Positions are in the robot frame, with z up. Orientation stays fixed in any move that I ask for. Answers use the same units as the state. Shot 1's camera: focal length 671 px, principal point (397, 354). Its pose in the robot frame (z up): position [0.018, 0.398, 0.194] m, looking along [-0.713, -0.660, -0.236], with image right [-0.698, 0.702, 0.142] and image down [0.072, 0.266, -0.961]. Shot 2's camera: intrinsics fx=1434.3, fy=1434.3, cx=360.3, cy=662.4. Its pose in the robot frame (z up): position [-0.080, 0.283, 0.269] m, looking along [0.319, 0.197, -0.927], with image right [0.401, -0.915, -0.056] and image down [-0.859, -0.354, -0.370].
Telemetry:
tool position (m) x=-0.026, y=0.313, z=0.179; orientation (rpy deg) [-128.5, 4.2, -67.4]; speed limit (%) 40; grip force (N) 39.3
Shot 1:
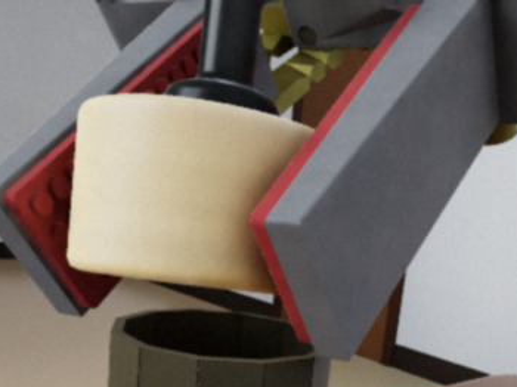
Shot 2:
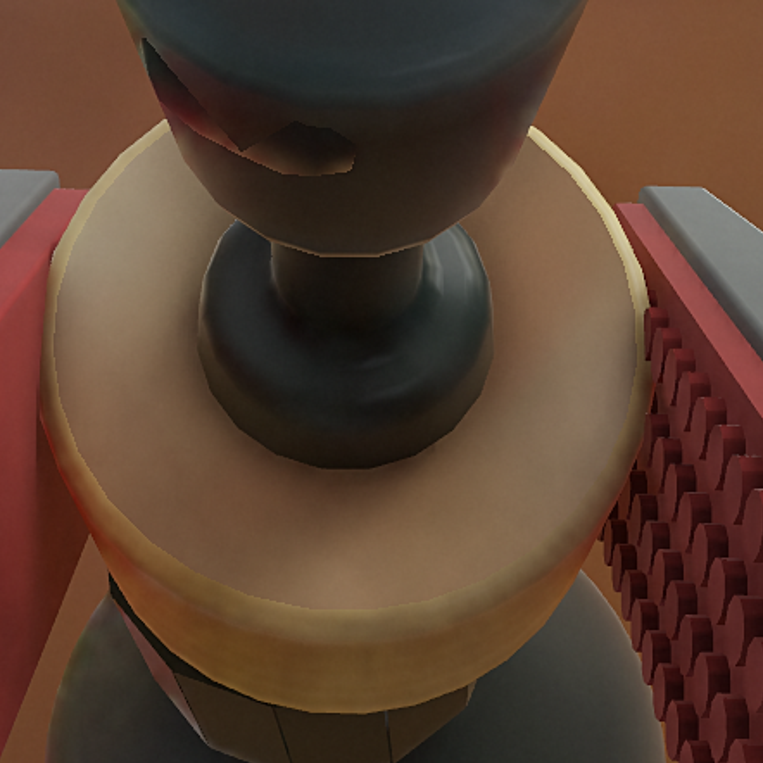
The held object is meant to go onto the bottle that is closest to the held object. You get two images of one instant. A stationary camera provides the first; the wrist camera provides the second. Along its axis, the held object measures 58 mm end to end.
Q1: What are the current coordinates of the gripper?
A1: x=-0.026, y=0.313, z=0.179
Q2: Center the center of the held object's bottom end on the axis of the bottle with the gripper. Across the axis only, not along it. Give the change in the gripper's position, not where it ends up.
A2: x=-0.002, y=0.003, z=0.000
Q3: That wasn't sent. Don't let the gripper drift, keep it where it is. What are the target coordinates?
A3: x=-0.026, y=0.313, z=0.179
